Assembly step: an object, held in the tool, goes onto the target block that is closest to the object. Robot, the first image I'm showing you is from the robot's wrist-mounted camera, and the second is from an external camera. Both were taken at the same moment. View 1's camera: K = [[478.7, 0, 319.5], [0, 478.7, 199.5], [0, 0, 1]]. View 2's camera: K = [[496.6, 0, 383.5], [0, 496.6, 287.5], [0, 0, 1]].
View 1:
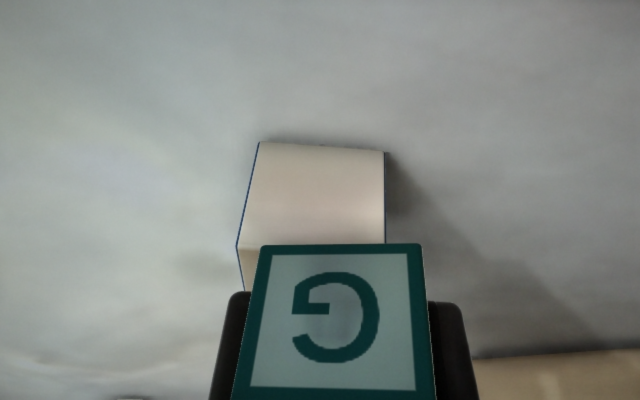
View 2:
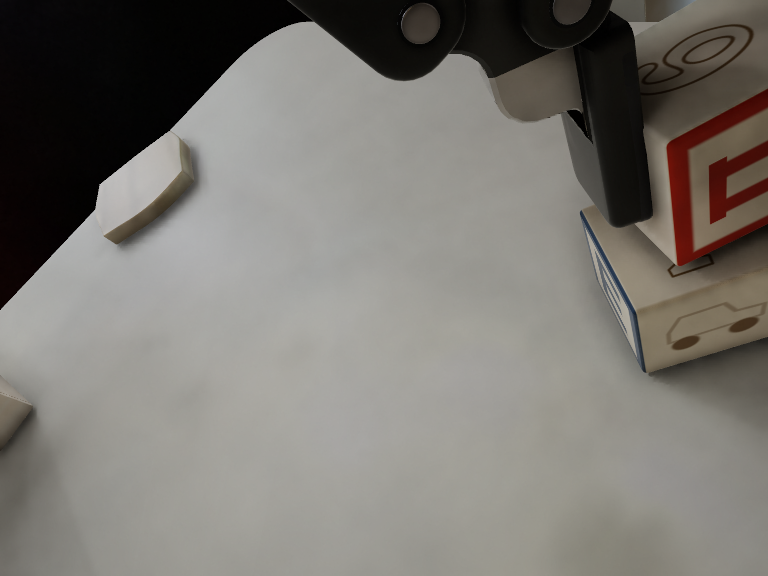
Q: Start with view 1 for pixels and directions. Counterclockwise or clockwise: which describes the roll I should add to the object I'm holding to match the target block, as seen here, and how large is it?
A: Clockwise, 9°.
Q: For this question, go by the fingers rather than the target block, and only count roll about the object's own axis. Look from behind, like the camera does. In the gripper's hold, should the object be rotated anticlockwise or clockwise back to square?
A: It should be rotated clockwise by 8 degrees.
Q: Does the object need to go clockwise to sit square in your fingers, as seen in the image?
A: Yes
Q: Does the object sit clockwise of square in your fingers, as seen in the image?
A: No
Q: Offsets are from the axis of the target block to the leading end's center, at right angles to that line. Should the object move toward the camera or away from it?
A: away
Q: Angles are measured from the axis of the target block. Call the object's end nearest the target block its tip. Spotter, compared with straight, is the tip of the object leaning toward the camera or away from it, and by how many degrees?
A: Away from the camera, 5°
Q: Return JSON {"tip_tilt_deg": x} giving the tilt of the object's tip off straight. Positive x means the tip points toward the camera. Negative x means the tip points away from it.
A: {"tip_tilt_deg": -5}
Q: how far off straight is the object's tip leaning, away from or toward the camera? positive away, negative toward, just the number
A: +5°
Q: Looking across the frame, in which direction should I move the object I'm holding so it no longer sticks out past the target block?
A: To the left.
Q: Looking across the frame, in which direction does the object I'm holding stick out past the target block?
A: To the right.
